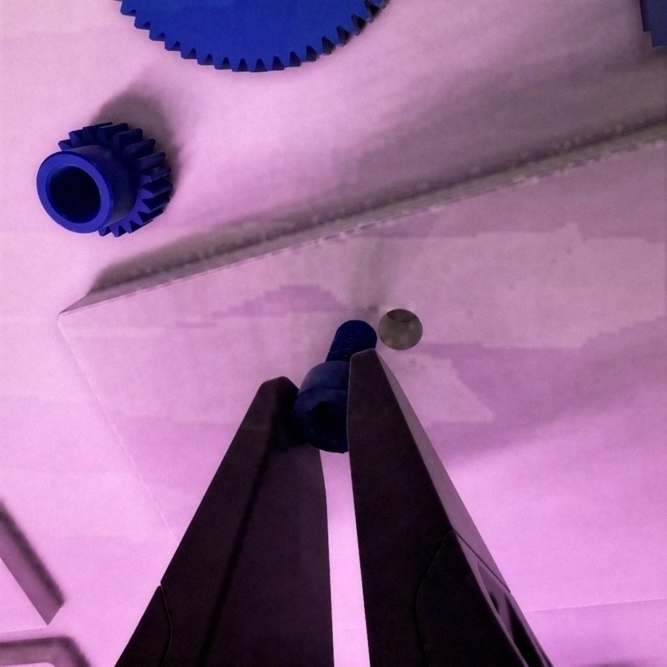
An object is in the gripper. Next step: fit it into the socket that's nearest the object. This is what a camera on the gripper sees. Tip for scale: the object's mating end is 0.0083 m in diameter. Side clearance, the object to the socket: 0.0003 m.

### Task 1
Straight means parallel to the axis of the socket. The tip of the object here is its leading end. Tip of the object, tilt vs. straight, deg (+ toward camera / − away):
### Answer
2.4°
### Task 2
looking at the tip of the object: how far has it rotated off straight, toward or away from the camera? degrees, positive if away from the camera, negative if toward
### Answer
-2.4°
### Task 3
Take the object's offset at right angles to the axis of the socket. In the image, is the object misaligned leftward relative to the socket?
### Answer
Yes
